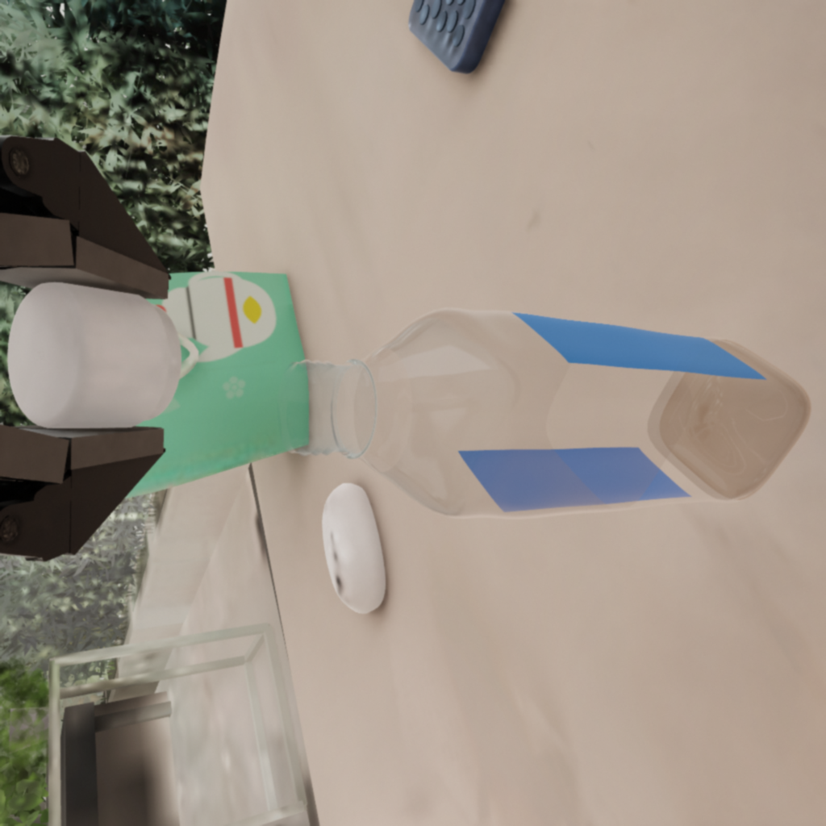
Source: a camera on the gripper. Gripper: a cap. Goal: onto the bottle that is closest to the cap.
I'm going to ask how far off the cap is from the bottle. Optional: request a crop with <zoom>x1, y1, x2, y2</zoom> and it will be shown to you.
<zoom>40, 170, 440, 570</zoom>
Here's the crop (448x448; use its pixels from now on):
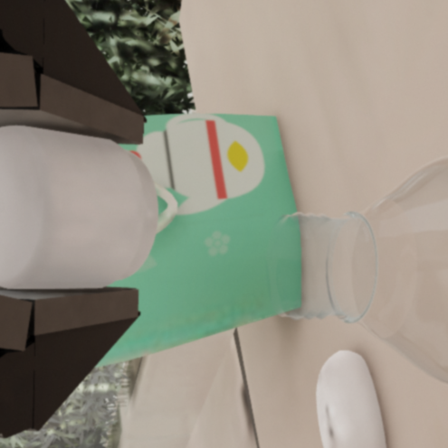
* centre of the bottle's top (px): (291, 265)
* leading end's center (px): (116, 214)
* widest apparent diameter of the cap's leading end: 132 px
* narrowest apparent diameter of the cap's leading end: 81 px
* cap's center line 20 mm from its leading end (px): (25, 207)
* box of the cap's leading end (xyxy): [77, 148, 159, 280]
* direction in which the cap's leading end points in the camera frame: [0.54, 0.00, 0.84]
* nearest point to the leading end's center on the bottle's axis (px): (115, 261)
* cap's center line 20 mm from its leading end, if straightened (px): (11, 208)
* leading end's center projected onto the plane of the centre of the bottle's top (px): (291, 224)
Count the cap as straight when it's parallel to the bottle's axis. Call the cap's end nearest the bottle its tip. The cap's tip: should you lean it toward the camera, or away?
toward
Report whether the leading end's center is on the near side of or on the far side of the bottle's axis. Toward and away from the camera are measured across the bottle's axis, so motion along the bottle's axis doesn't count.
far side
